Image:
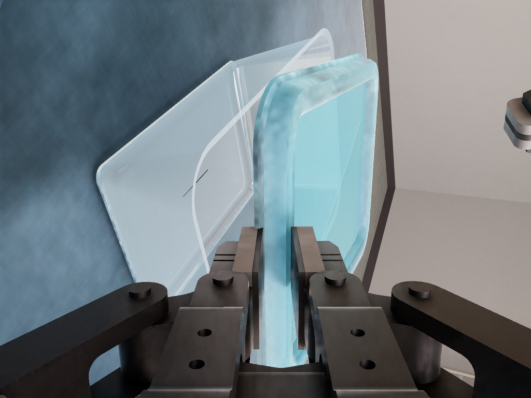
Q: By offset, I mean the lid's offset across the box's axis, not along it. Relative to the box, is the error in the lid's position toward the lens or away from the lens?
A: Away from the lens

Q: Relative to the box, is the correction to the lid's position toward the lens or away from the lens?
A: Toward the lens

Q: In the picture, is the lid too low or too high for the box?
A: It's too high in the picture.

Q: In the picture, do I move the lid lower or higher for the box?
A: Move it lower in the picture.

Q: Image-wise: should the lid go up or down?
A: Down
